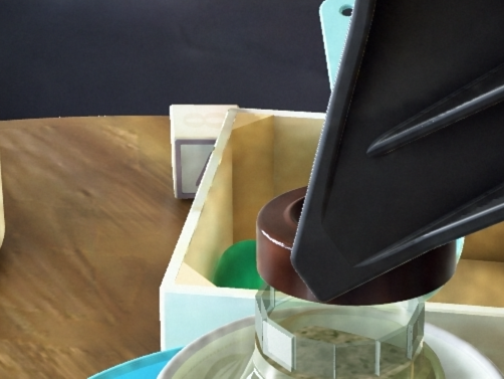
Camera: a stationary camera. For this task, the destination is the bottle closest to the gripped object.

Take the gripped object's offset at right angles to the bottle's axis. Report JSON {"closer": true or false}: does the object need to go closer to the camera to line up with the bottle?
{"closer": false}

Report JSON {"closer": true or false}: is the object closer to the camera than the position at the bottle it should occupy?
{"closer": true}

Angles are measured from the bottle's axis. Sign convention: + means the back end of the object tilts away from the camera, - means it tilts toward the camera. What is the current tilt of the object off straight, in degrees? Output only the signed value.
+8

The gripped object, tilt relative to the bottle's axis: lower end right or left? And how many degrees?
right, 1°

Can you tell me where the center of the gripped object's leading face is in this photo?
x=356, y=264

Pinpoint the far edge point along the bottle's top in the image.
x=340, y=254

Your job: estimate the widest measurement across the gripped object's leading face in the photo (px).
199 px

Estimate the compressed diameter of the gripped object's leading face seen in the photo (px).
80 px

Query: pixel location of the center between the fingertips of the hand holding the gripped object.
x=313, y=238

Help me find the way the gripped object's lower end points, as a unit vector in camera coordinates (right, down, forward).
[0.03, 0.94, 0.34]

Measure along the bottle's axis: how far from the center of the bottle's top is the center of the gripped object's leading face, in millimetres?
11.7 mm

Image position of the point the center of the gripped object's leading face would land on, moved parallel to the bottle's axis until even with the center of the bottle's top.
x=355, y=308

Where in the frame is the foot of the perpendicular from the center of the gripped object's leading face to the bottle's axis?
x=340, y=255

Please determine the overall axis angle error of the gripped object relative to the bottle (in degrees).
8°
